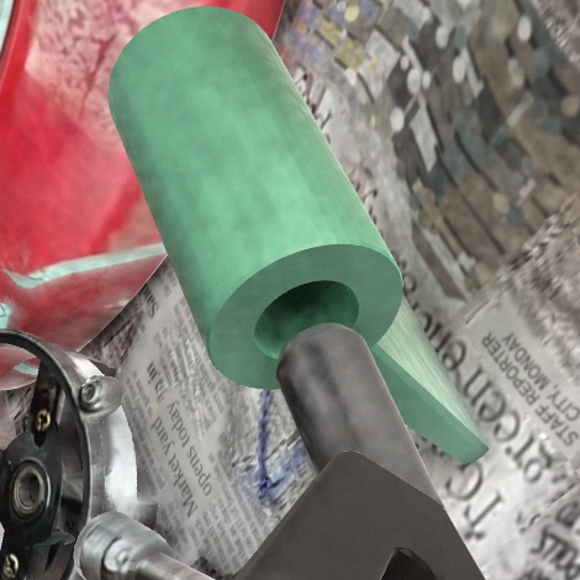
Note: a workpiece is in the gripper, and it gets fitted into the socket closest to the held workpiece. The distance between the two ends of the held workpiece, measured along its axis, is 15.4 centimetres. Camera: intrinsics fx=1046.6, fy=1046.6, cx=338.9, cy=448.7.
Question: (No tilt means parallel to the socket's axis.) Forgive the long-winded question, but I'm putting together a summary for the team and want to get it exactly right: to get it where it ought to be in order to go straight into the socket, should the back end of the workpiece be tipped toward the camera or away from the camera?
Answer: Toward
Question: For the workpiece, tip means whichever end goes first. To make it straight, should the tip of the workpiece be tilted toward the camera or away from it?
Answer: The tip should be tilted 4° away from the camera.
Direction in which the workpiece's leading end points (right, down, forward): [-0.36, -0.82, 0.45]
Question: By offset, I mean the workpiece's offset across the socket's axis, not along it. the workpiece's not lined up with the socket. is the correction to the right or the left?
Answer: to the right
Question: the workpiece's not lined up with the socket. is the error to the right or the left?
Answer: to the left
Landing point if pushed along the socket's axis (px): (299, 314)
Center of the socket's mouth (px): (308, 321)
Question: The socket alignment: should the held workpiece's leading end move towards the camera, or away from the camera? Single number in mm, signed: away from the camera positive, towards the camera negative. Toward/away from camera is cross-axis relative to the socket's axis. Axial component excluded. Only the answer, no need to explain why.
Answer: 2.2
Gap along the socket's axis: 6.0 mm
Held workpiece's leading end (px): (315, 347)
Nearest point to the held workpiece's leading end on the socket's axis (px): (323, 354)
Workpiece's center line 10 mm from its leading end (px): (343, 408)
